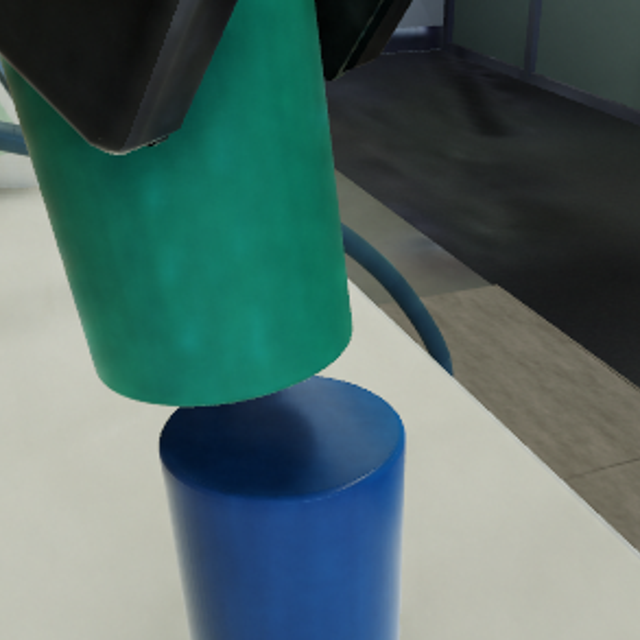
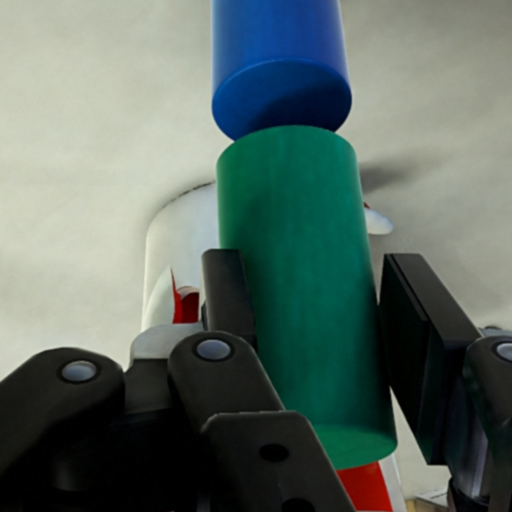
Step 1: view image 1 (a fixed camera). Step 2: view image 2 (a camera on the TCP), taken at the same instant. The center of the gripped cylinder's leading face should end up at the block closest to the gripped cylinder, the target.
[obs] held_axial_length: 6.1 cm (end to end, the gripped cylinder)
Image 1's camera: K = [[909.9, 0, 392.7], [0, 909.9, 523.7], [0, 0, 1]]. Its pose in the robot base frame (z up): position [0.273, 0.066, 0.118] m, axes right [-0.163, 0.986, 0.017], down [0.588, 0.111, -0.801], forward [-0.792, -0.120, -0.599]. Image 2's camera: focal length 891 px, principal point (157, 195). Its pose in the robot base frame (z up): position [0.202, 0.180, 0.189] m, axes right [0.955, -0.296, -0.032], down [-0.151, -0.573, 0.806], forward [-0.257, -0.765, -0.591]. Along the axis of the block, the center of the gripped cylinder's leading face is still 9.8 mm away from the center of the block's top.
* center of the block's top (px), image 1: (283, 428)
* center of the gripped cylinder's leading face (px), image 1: (226, 346)
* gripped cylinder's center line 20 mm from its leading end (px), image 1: (189, 167)
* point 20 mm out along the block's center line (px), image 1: (272, 268)
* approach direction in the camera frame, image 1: [-0.02, 0.80, 0.60]
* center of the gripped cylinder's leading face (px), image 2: (285, 164)
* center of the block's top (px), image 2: (281, 109)
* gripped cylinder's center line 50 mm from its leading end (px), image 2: (307, 394)
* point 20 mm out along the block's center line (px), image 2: (286, 184)
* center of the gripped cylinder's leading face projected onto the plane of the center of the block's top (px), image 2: (282, 129)
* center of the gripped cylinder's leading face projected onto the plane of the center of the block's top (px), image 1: (233, 419)
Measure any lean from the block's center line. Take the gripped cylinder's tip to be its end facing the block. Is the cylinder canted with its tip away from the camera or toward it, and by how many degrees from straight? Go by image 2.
Tip toward the camera, 6°
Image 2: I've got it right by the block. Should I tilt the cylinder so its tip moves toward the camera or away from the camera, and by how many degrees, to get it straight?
Tip away from the camera, 6°
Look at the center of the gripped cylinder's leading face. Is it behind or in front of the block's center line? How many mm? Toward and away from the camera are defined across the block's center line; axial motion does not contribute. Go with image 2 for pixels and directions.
behind, 6.5 mm
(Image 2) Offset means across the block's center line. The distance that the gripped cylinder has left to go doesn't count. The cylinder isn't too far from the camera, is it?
Yes, it is.
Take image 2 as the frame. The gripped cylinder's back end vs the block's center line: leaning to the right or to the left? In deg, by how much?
right, 1°
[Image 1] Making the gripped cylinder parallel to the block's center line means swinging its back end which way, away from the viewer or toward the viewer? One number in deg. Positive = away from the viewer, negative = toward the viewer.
-1
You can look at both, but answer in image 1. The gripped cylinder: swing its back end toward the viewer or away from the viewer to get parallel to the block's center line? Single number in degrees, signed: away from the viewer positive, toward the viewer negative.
-1
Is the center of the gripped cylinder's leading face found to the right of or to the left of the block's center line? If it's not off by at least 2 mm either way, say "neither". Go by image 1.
left
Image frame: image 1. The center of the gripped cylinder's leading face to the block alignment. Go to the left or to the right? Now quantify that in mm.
right, 5.8 mm
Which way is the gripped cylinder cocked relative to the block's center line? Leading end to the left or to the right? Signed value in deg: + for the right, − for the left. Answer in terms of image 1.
6
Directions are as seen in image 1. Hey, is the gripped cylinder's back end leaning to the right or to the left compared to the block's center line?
left
